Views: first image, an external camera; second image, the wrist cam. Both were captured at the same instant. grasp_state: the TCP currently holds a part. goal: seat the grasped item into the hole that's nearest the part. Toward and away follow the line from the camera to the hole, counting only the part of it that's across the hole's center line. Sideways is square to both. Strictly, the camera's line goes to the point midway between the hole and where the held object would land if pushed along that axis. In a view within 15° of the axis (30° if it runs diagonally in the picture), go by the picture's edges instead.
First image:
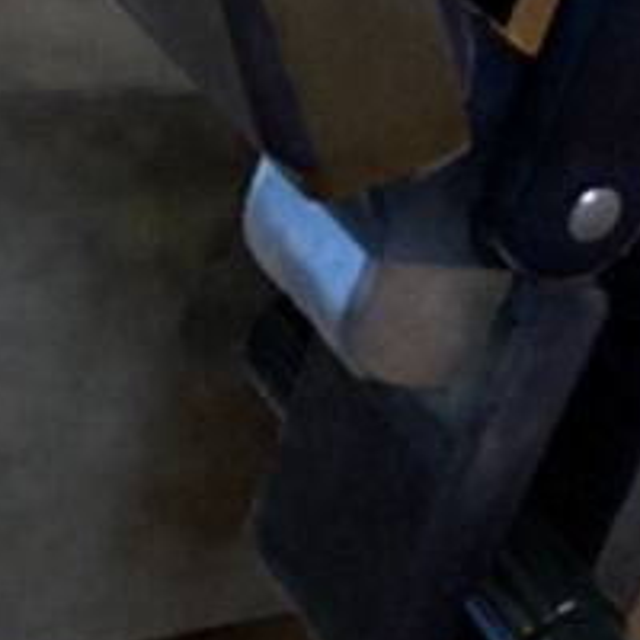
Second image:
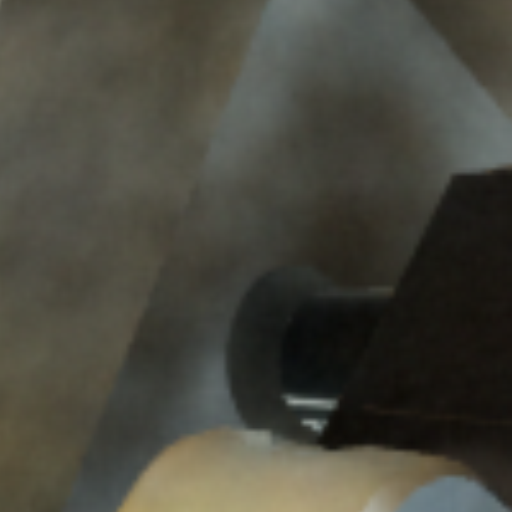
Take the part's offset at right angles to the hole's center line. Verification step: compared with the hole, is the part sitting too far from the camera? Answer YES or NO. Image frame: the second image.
NO
